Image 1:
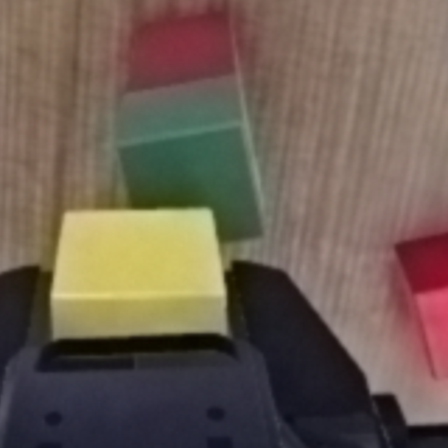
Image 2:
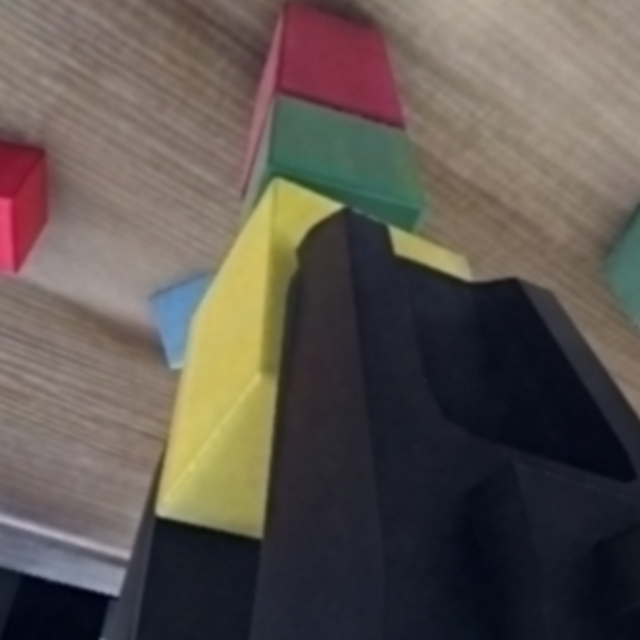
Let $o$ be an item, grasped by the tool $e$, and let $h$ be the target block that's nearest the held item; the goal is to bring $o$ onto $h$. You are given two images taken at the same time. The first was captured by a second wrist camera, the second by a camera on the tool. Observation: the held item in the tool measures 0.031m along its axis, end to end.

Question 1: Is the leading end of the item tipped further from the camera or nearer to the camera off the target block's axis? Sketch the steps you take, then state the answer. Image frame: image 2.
Leading end at (323, 288)
10 mm back along its center line: (324, 342)
If it were straight, that would be at (324, 338)
The difference has a component of 4.0 px further from the camera
At about 5.51 px/mm, that's 4.0 / 5.51 = 0.7 mm
Its rear end leans asin(0.7 / 10) = 4° that way, so its leading end points nearer to the camera
Final answer: Nearer
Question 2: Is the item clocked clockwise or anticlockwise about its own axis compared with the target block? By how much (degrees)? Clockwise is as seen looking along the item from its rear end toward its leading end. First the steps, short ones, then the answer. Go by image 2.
Across its leading end, its midline runs from (228, 252) to (408, 320)
Matched to the target block, that would run from (222, 266) to (417, 309)
So it's rolled about 11° clockwise
Final answer: Clockwise, 11°
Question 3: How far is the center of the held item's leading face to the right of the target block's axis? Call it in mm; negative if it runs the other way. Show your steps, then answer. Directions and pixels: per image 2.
Leading end at (323, 288), target block at (324, 252)
Gap along the axis ≈ 23.9 mm
Pushed straight on, it lands at (321, 197)
Its miss has a component of 1.5 px to the left
Scale that way ≈ 5.67 px/mm
Offset = 1.5 / 5.67 = 0.3 mm
Final answer: -0.3
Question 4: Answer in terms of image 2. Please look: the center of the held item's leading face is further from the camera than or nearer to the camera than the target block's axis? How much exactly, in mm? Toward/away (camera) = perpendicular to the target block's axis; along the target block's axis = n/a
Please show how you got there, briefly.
Image 2: leading end at (323, 288), target block at (324, 252)
Image 1: leading end at (139, 275), target block at (190, 192)
Let g be the gap along the axis, d the offset away from image 2's camera, and s the offset to the right in image 2
s ≈ -0.3 mm
In image 2 it looks 5.1 mm out along the axis: 0.6 g + 0.8 d = 5.1
In image 1 it looks 16.5 mm out along the axis: 0.46 g - 0.46 d - 0.76 s = 16.5
Solving: g = 23.9 mm, d = -11.5 mm
Final answer: Nearer, 11.5 mm
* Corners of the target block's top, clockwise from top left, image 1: (111, 143), (244, 119), (269, 240), (139, 261)
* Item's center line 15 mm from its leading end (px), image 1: (140, 319)
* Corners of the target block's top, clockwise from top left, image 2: (265, 162), (431, 207), (372, 325), (227, 293)
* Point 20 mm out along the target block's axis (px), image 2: (326, 328)
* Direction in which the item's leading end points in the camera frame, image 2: [-0.01, -0.68, 0.73]
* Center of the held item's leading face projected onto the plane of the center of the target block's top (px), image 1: (146, 216)
